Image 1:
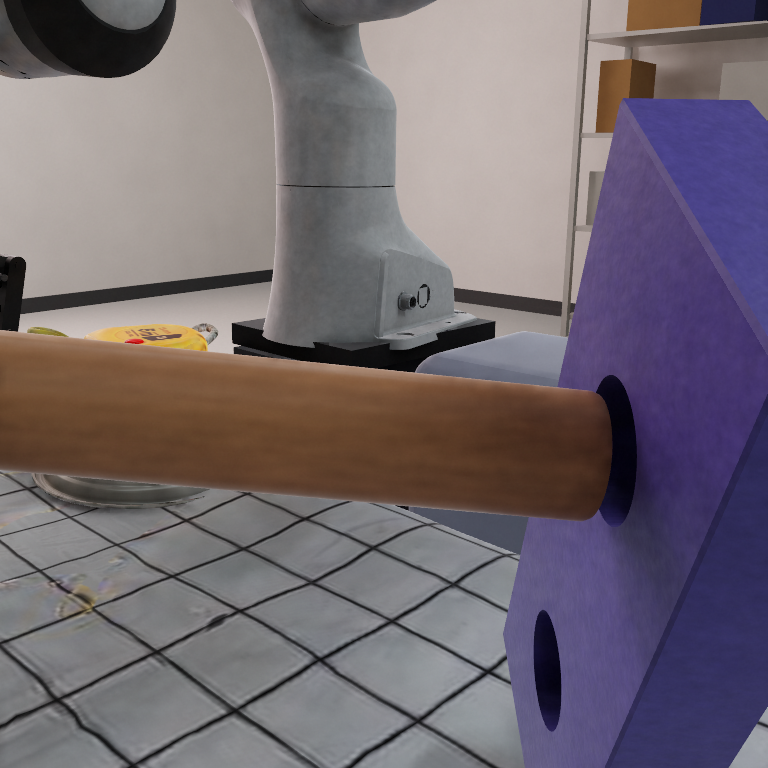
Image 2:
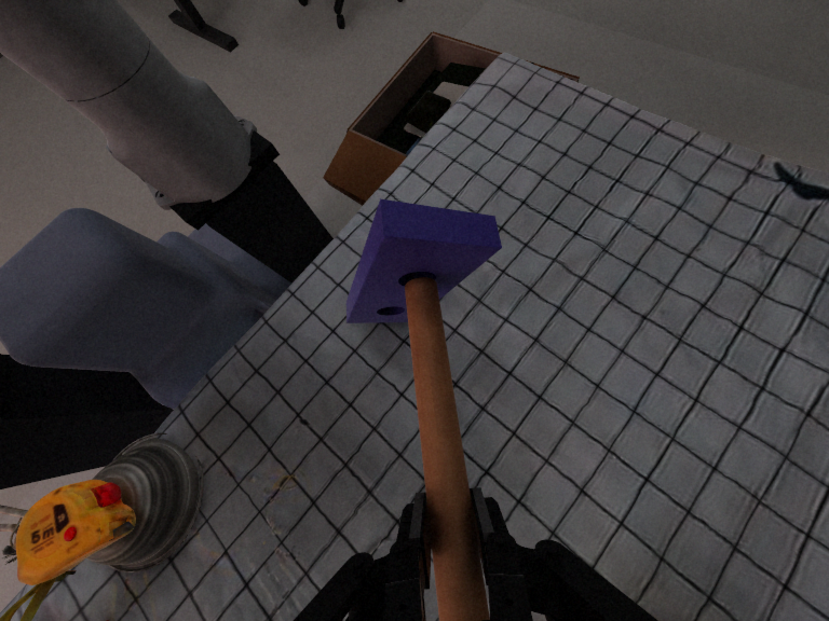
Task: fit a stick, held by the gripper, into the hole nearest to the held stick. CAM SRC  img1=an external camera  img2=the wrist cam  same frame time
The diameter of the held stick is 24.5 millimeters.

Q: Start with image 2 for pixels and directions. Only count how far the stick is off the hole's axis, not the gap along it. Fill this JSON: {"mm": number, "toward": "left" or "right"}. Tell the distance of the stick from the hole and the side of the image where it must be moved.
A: {"mm": 2.0, "toward": "left"}
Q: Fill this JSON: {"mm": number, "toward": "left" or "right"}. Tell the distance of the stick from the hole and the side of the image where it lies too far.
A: {"mm": 2.0, "toward": "right"}
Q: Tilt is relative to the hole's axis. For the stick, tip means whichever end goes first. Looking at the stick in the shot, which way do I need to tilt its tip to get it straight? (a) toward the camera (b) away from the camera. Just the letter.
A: a
